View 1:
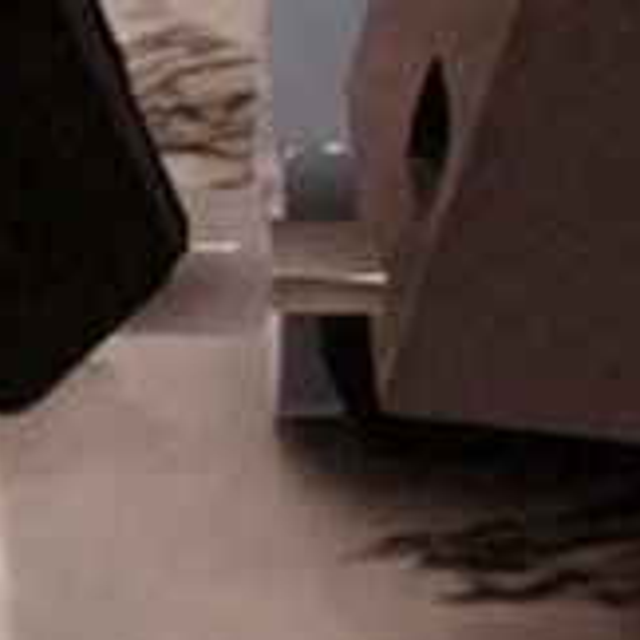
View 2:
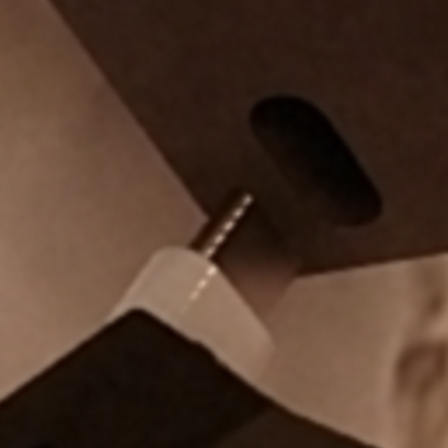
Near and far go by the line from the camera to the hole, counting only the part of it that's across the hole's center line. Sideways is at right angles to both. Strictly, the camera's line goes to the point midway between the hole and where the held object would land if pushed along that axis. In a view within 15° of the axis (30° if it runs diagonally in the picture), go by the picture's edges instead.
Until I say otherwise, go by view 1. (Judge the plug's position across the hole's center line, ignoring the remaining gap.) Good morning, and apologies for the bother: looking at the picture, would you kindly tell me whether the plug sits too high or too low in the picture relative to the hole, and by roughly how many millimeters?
Too low, by 7.6 mm
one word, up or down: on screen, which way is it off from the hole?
down
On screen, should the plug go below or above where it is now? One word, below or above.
above
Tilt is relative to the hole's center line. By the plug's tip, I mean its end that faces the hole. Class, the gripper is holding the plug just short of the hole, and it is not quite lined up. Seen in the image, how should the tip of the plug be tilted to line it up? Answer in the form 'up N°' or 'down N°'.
down 5°
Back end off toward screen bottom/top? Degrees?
Toward screen bottom, 5°
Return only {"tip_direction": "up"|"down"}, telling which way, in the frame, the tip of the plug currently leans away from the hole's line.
{"tip_direction": "up"}
